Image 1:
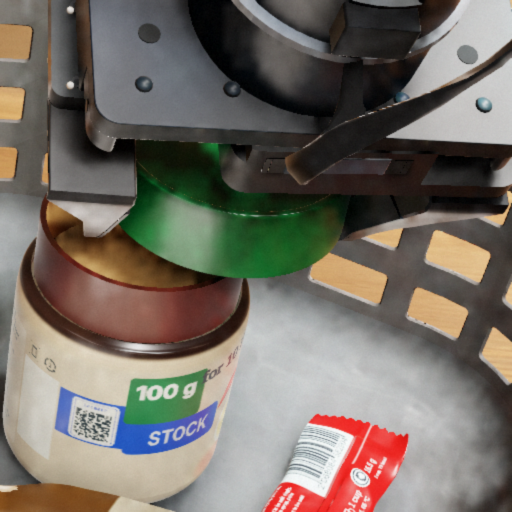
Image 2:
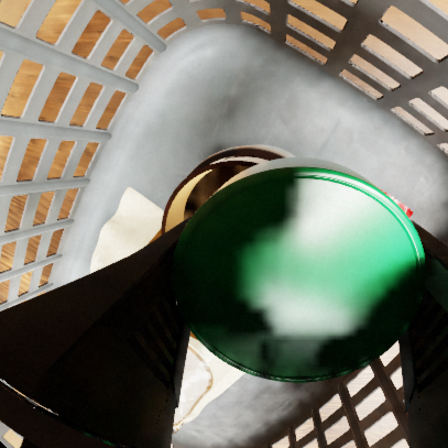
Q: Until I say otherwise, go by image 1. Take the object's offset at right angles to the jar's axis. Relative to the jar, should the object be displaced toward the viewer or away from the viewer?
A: Toward the viewer
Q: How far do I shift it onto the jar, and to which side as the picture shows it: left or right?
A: 19.8 mm to the left
